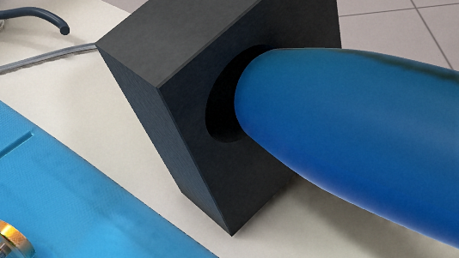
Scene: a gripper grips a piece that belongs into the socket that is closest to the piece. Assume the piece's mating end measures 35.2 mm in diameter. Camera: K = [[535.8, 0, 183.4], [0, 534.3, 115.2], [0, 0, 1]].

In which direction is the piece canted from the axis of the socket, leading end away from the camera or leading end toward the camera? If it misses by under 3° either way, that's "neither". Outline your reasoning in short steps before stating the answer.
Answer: If it were straight, the piece would be seen about 57° from end-on
It's seen about 47° from end-on
Its tail end leans 57 - 47 = 10° toward the camera, so its leading end points away from the camera
=> Away
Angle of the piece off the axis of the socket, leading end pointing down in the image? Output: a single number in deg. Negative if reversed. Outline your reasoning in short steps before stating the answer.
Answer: Leading end at (264, 92)
50 mm back along its center line: (399, 138)
If it were straight, that would be at (397, 171)
The difference has a component of 27.9 px up in the image
At about 3.82 px/mm, that's 27.9 / 3.82 = 7.3 mm
Its tail end leans asin(7.3 / 50) = 8° that way, so its leading end points down in the image
=> 8
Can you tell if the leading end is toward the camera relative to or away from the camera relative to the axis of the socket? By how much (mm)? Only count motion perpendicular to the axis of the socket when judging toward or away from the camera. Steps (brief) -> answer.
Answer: Leading end at (264, 92), socket at (246, 95)
Gap along the axis ≈ 3.4 mm
Pushed straight in, it lands at (257, 88)
Its miss has a component of 5.4 px away from the camera
Scale that way ≈ 1.72 px/mm
Offset = 5.4 / 1.72 = 3.1 mm
=> Away, 3.1 mm
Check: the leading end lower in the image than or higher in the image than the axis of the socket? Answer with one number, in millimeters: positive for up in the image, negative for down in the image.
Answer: 3.9
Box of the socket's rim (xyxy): [205, 44, 284, 142]
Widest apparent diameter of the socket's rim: 110 px
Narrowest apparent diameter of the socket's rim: 63 px
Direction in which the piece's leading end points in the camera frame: [-0.58, -0.27, 0.77]
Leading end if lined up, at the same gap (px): (253, 99)
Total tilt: 13°
